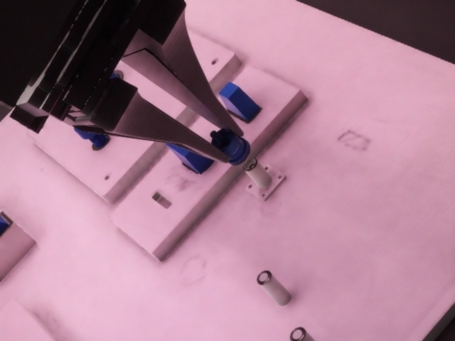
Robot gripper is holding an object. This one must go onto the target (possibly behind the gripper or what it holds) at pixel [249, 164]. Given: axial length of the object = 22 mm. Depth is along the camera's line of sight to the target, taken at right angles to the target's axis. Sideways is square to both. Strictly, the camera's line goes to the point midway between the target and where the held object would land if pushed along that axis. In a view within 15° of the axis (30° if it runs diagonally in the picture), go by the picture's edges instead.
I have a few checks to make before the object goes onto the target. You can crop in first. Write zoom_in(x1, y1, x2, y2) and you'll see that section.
zoom_in(200, 90, 300, 190)
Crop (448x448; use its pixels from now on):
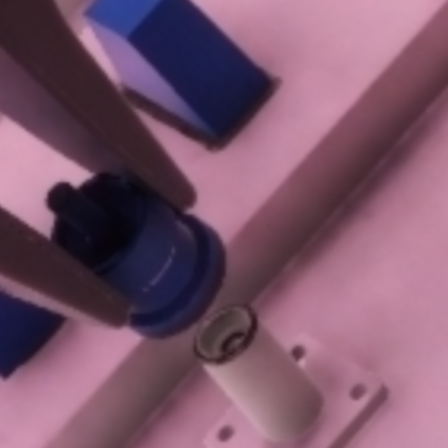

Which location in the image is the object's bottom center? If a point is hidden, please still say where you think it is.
(176,282)

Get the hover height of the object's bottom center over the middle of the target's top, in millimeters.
9.7

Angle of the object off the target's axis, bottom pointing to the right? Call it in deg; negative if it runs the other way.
9

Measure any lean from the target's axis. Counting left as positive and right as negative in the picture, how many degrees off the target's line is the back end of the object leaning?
9°

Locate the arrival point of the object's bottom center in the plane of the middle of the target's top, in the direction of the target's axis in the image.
(220,333)

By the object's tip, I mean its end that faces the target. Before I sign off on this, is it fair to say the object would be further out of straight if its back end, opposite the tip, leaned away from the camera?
No

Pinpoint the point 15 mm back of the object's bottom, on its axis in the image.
(96,223)

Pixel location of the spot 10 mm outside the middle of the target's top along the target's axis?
(177,279)

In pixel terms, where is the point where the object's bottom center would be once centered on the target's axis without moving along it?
(178,281)

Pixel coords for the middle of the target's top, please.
(223,332)
